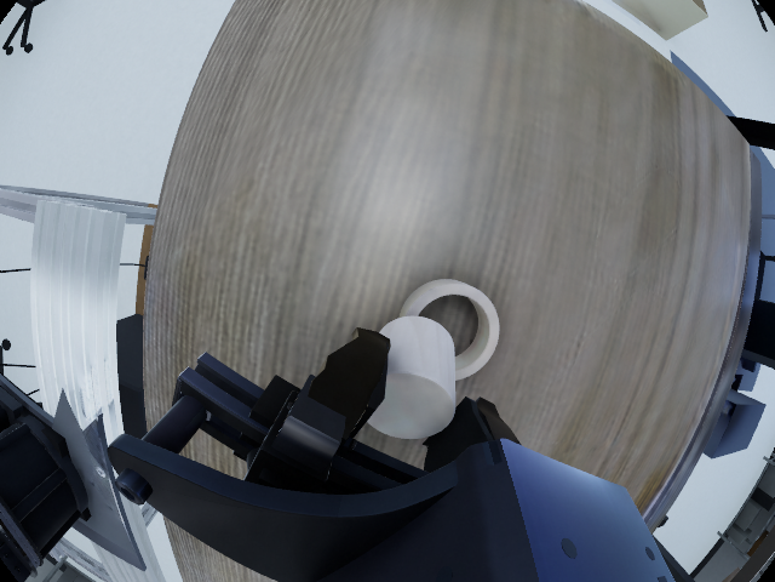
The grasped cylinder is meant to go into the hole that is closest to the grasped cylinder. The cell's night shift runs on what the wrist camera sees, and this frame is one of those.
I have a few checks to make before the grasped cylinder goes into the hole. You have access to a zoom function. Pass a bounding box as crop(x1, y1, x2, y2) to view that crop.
crop(300, 230, 590, 520)
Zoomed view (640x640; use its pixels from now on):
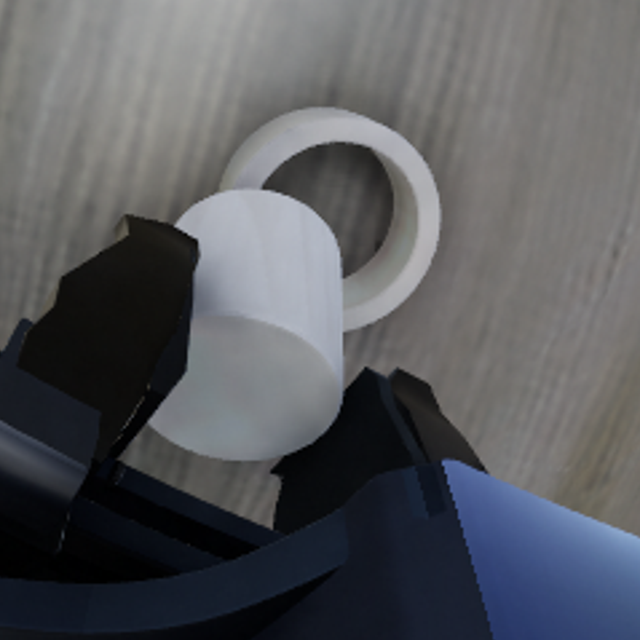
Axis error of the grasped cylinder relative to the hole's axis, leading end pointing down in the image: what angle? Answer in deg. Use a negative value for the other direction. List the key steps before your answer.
Leading end at [252, 264]
30 mm back along its center line: [232, 395]
If it were straight, that would be at [285, 339]
The difference has a component of 61.0 px down in the image
At about 6.86 px/mm, that's 61.0 / 6.86 = 8.9 mm
Its back end leans asin(8.9 / 30) = 17° that way, so its leading end points up in the image
So: -17
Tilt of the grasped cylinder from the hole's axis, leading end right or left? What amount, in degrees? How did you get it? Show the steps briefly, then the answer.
Leading end at [252, 264]
30 mm back along its center line: [232, 395]
If it were straight, that would be at [285, 339]
The difference has a component of 48.3 px left
At about 7.74 px/mm, that's 48.3 / 7.74 = 6.2 mm
Its back end leans asin(6.2 / 30) = 12° that way, so its leading end points right
So: 12° right
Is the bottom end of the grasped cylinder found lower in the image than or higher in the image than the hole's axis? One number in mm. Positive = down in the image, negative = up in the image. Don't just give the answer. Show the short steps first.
Leading end at [252, 264], hole at [336, 230]
Gap along the axis ≈ 9.0 mm
Pushed straight in, it lands at [245, 247]
Its miss has a component of 14.9 px down in the image
Scale that way ≈ 5.39 px/mm
Offset = 14.9 / 5.39 = 2.8 mm
So: 2.8
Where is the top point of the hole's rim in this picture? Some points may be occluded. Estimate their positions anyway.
[339, 141]
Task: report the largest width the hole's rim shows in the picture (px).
178
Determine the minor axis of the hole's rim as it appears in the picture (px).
163
